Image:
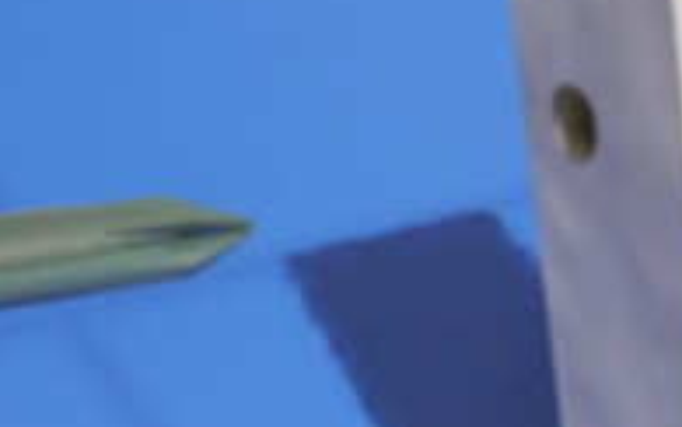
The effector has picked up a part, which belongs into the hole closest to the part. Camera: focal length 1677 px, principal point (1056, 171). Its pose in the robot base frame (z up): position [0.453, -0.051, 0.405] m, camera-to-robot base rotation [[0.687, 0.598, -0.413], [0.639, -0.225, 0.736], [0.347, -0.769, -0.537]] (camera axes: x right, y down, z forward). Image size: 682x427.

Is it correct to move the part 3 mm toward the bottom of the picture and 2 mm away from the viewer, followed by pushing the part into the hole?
Not yet. That move goes the wrong way. Tilt the part's tail end 4° toward the bottom of the picture and 5° away from the viewer, pivoting on its leading end. Shift the part 3 mm toward the top of the picture and 2 mm away from the viewer. Then push it straight in.
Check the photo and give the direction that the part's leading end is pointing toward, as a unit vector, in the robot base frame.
[0.04, 0.99, -0.11]
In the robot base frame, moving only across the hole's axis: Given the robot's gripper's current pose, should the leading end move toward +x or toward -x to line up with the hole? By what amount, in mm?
-x, 3 mm
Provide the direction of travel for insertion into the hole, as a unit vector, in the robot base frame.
[0.05, 1.00, 0.00]
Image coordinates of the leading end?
(249, 226)
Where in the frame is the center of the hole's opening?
(573, 124)
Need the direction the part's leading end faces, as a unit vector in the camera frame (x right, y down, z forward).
[0.63, -0.12, 0.77]
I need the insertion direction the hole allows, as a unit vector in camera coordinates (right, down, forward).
[0.67, -0.19, 0.71]
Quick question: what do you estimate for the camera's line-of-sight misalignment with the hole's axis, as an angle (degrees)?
60°
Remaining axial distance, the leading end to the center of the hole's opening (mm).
28 mm
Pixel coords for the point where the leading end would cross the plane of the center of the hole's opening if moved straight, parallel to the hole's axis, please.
(591, 153)
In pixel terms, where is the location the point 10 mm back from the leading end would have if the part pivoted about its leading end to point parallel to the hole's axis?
(97, 258)
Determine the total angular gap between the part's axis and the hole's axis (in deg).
6°
